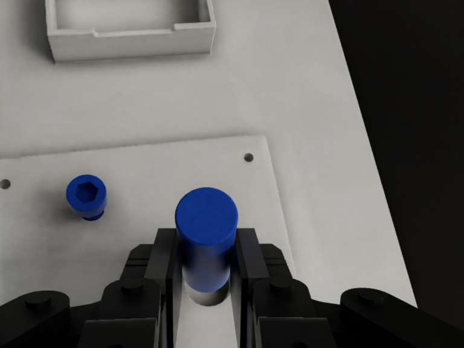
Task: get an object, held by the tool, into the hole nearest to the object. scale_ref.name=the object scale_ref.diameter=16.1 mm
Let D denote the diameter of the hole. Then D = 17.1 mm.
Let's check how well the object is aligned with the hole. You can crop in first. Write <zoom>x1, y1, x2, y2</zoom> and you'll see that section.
<zoom>150, 208, 290, 348</zoom>
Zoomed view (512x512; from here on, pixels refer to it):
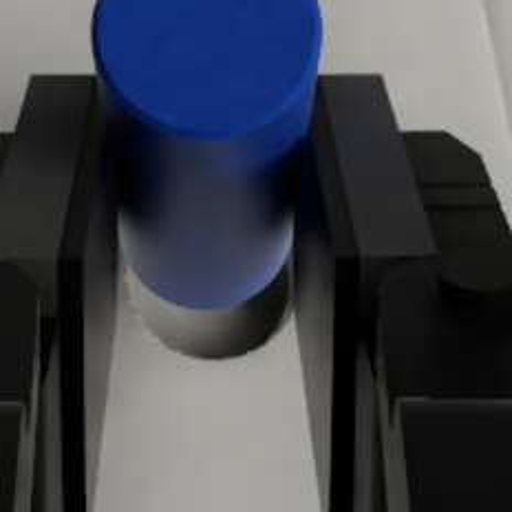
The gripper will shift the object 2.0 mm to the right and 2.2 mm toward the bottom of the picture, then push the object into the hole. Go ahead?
No. Tilt the object's rear end 7° to the right and 5° toward the bottom of the picture, pivoting on its lower end. Then make that move, and slide it straight in.
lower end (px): [206, 224]
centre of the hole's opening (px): [213, 268]
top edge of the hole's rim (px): [215, 180]
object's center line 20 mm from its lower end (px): [206, 157]
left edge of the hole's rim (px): [124, 265]
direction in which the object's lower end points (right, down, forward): [-0.04, 0.44, 0.90]
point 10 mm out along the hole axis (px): [226, 250]
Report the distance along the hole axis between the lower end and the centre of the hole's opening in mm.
Can't tell exactly from nearly end-on: probably 0 to 15 mm. A look from the side would settle it.
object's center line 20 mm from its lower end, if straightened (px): [234, 179]
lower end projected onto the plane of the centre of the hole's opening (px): [193, 244]
